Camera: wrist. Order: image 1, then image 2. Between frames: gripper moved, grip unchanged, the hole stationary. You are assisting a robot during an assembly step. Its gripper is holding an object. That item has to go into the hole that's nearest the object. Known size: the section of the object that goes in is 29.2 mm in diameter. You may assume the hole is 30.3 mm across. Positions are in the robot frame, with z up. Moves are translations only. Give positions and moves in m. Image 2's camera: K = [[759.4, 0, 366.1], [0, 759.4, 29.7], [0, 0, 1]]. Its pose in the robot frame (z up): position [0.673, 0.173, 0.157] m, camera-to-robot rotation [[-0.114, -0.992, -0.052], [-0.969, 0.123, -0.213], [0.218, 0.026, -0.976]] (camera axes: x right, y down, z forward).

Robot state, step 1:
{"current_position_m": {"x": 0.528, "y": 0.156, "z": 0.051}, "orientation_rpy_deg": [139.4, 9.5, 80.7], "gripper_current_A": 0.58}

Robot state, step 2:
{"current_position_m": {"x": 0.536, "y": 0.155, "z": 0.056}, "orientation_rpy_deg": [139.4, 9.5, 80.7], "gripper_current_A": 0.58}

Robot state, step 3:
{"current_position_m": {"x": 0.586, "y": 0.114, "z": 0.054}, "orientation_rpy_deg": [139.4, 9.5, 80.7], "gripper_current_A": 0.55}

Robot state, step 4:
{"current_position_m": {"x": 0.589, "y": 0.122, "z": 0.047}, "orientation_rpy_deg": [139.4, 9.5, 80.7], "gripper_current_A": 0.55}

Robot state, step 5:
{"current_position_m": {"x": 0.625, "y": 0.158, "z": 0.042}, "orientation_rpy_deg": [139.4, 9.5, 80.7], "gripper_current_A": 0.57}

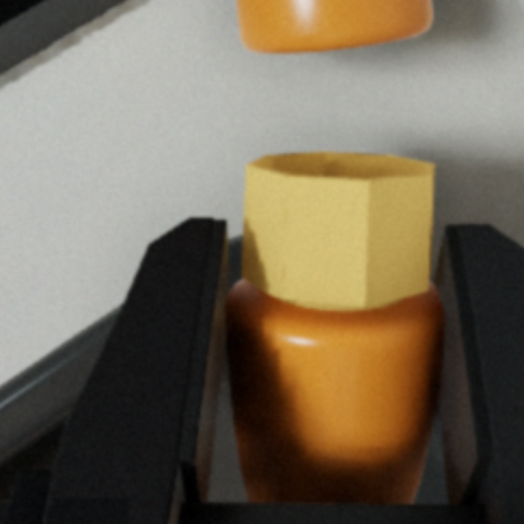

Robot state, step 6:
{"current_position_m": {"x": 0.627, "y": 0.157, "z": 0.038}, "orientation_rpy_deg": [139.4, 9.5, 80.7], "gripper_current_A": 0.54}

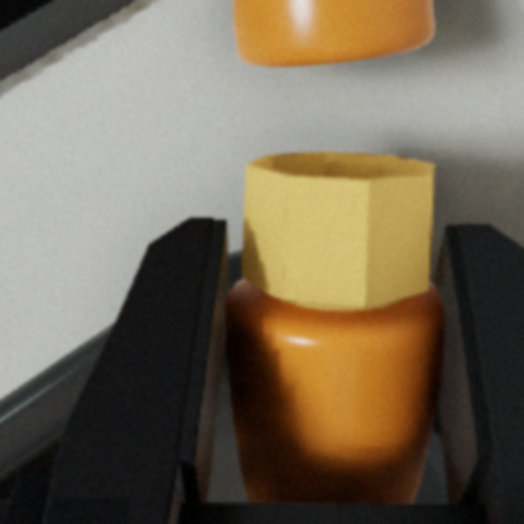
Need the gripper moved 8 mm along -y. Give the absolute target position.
{"x": 0.627, "y": 0.149, "z": 0.038}

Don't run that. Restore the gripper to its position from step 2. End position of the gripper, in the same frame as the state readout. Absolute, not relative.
{"x": 0.536, "y": 0.155, "z": 0.056}
